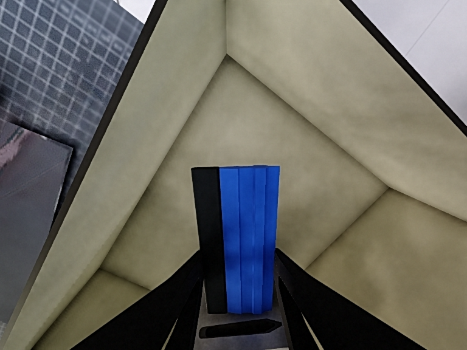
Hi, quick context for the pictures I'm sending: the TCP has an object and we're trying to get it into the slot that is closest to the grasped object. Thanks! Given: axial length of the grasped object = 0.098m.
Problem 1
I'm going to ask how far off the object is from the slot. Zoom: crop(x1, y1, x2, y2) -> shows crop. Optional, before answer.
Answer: crop(120, 120, 350, 350)
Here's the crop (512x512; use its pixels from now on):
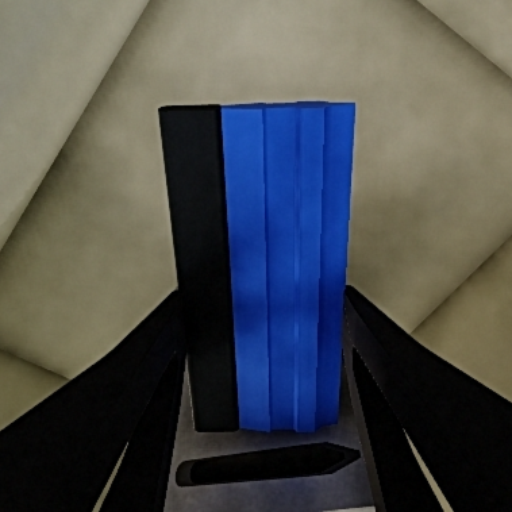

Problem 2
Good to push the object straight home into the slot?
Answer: No. Tilt the object's back end 8 deg left, pivoting on its leading end. Shift the object 2.3 mm left and 8.1 mm toward the camera. Then slide it straight in.
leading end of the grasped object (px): [265, 423]
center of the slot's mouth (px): [266, 464]
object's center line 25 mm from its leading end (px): [263, 359]
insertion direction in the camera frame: [0.17, 0.93, 0.32]
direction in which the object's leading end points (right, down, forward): [0.03, 0.95, 0.32]
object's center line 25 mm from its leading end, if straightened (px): [251, 361]
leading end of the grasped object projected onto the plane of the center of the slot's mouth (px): [267, 432]
